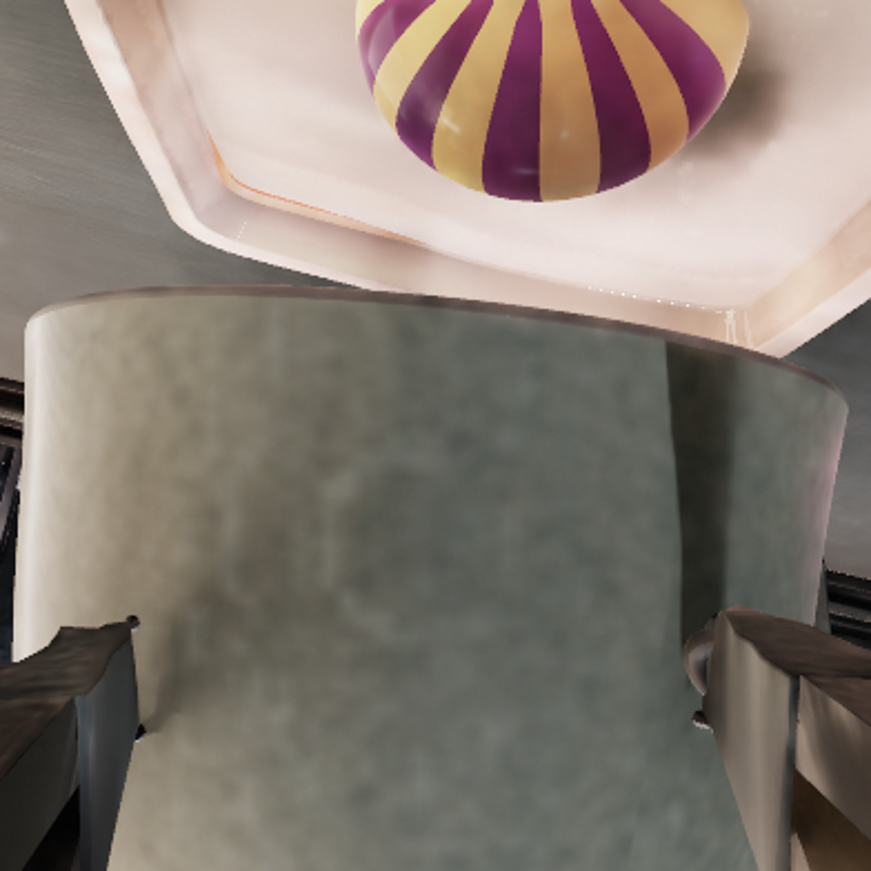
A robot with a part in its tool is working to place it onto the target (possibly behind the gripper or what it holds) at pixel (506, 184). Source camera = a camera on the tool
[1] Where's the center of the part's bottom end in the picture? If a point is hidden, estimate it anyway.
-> (427, 374)
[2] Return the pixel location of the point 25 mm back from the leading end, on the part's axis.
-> (412, 532)
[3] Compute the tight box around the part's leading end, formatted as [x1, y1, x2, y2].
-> [28, 280, 844, 431]
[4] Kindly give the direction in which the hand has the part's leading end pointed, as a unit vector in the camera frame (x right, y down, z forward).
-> [0.10, -0.99, 0.07]
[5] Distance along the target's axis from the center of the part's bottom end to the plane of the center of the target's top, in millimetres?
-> 25.1 mm
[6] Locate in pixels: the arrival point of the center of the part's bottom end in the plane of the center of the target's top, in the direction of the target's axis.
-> (462, 225)
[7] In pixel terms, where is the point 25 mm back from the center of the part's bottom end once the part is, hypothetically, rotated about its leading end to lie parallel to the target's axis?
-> (390, 528)
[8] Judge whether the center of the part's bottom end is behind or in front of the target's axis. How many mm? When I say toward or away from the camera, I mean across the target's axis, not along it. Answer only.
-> 21.1 mm behind
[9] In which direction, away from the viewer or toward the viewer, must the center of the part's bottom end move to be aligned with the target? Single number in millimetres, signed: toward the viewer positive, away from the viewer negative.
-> +21.1
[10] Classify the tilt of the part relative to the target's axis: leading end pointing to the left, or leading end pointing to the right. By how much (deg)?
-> 8° left
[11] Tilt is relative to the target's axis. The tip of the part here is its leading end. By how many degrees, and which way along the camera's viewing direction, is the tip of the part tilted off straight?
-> 4° toward the camera
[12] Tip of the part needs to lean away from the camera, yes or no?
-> Yes
